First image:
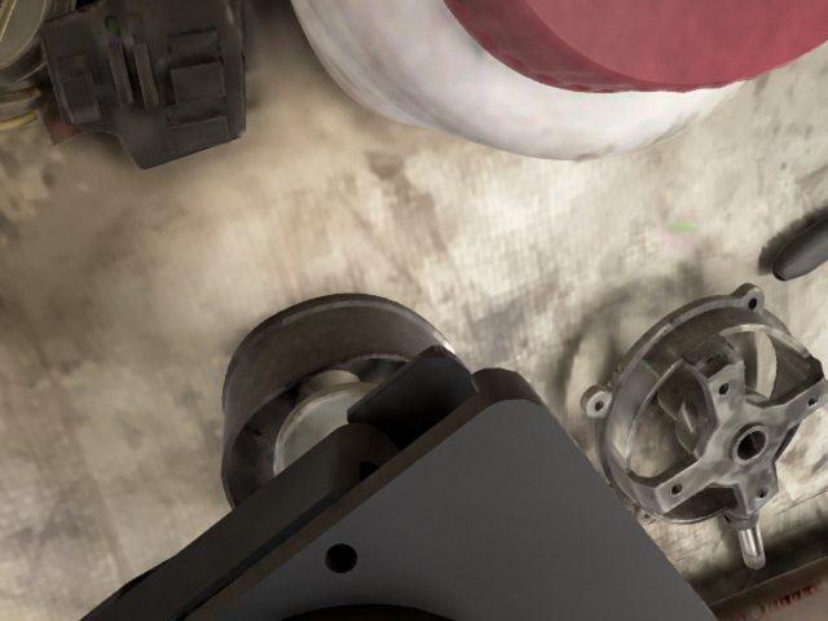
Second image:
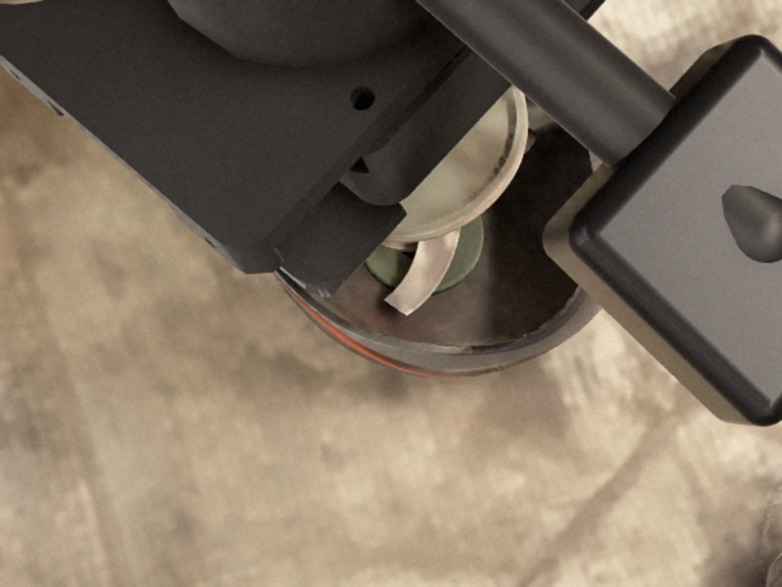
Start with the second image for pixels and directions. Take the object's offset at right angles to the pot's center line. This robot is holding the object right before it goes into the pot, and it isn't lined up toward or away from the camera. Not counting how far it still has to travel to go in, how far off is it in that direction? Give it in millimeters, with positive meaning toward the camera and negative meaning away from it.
-8.1 mm
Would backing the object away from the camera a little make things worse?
Yes
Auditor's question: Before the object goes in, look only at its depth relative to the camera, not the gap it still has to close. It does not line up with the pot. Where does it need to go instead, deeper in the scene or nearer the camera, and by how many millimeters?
Nearer the camera, 8.1 mm
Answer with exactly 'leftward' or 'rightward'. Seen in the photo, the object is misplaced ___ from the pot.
leftward
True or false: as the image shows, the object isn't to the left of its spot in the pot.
False
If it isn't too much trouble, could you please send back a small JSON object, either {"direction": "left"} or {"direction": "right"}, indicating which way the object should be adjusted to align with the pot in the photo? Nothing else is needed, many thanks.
{"direction": "right"}
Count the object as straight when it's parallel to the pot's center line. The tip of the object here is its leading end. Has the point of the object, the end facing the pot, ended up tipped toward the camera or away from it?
Away from it
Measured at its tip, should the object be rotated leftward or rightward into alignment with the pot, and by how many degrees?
Leftward, 9°
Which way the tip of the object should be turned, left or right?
It should be turned to the left.
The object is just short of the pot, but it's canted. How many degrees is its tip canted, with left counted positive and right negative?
-9°
